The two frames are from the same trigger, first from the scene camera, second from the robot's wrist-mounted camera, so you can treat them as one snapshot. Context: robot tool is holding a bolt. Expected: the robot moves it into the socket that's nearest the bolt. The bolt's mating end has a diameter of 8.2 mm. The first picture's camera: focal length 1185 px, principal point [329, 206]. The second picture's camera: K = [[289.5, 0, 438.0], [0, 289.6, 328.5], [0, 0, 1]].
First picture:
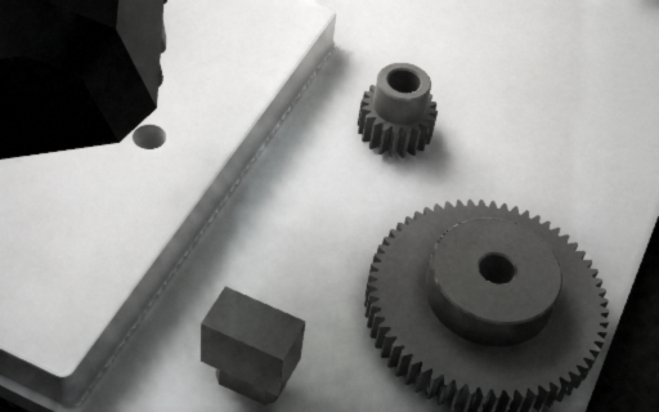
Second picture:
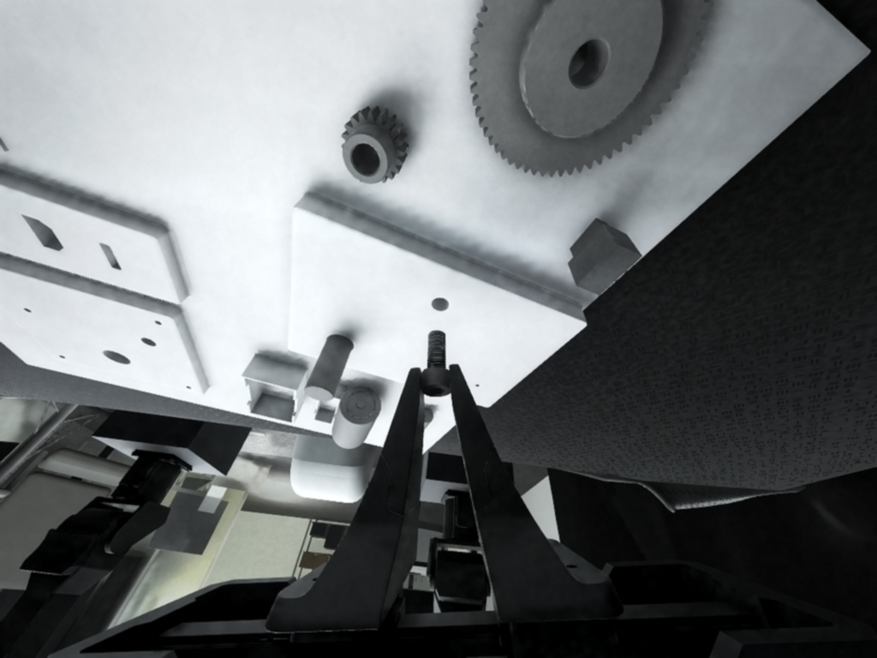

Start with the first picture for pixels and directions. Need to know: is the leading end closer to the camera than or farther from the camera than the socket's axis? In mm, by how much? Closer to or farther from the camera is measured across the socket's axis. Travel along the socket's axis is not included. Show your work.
The first picture: leading end at [147, 81], socket at [149, 136]
The second picture: leading end at [436, 334], socket at [440, 304]
Let g be the gap along the axis, d the offset away from the first picture's camera, and s the offset to the right in the first picture
s ≈ 0.0 mm
In the first picture it looks 14.3 mm out along the axis: 0.68 g + 0.73 d = 14.3
In the second picture it looks 0.1 mm across the axis (right is positive): -0.97 d - 0.25 s = 0.1
Solving: g = 21.1 mm, d = -0.1 mm
=> Closer, 0.1 mm
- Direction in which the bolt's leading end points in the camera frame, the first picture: [0.03, 0.59, 0.81]
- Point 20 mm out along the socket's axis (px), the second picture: [436, 333]
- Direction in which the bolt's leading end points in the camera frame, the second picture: [0.01, -0.81, 0.59]
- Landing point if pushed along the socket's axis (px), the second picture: [440, 304]
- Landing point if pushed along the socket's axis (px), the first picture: [149, 136]
